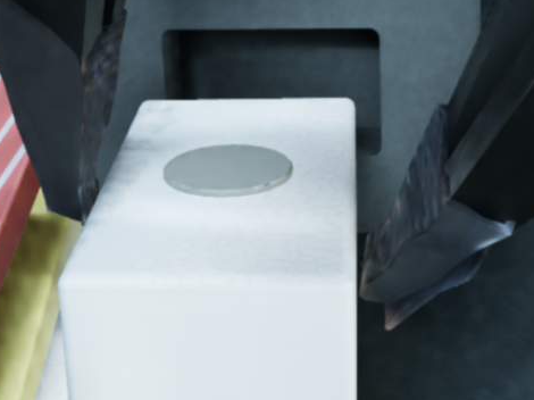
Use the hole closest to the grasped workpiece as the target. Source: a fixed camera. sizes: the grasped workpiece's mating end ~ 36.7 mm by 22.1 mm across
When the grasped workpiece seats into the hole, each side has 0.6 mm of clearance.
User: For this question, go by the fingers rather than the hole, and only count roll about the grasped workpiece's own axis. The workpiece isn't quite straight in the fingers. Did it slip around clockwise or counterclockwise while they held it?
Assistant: It slipped around counterclockwise, 18 degrees.

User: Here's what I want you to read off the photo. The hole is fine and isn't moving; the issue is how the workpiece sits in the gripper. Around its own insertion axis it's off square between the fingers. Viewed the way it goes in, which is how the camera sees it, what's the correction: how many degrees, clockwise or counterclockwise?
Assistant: 18 degrees clockwise

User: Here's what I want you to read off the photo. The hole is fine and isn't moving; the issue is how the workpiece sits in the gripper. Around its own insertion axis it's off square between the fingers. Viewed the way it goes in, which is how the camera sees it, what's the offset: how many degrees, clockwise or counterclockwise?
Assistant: 18 degrees counterclockwise

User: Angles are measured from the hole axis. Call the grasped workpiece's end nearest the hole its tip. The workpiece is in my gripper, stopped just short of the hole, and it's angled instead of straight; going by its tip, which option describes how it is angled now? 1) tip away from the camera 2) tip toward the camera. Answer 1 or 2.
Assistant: 1

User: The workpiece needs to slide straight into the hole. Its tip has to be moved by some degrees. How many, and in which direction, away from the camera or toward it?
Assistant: 4 degrees, toward the camera.

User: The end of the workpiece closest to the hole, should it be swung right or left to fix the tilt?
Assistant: It should be swung right.

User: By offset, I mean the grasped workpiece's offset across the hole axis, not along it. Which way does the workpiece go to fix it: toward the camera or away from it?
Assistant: Toward the camera, 9.9 mm.
